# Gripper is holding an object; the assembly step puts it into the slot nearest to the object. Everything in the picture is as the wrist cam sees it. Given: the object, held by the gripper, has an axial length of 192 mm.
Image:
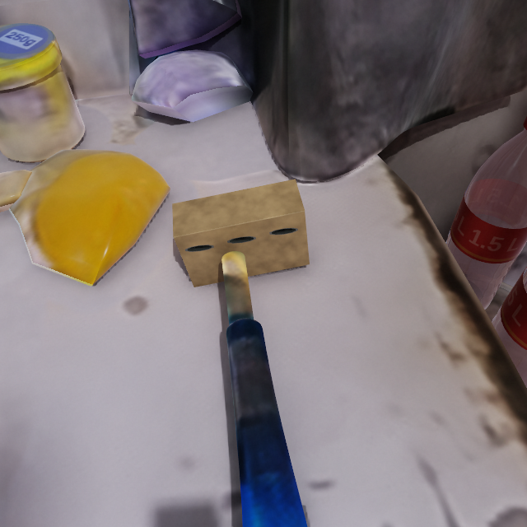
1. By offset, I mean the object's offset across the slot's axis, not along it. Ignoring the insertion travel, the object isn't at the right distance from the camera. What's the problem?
It's too far from the camera.

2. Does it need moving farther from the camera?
No.

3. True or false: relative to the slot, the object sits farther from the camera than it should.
True

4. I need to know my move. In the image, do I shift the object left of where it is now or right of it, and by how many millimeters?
Right of it, 6 mm

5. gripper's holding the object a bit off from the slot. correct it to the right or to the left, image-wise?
to the right
